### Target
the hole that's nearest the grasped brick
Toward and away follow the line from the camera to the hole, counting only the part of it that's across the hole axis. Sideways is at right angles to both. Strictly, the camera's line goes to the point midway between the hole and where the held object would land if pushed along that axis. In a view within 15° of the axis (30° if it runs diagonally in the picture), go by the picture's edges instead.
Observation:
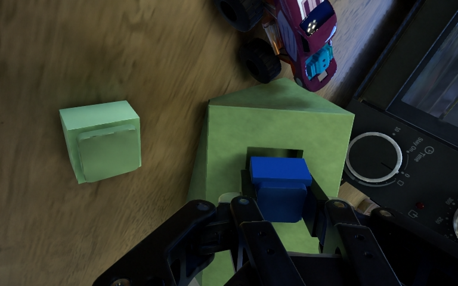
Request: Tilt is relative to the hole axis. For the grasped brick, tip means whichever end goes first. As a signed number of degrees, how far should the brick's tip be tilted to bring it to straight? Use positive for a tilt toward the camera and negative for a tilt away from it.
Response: -13°

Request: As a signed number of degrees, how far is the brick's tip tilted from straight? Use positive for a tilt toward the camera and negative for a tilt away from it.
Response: +13°

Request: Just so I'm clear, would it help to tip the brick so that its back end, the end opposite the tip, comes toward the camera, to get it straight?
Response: Yes

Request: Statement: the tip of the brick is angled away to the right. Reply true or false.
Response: true

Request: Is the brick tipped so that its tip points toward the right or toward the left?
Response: Its tip points toward the right.
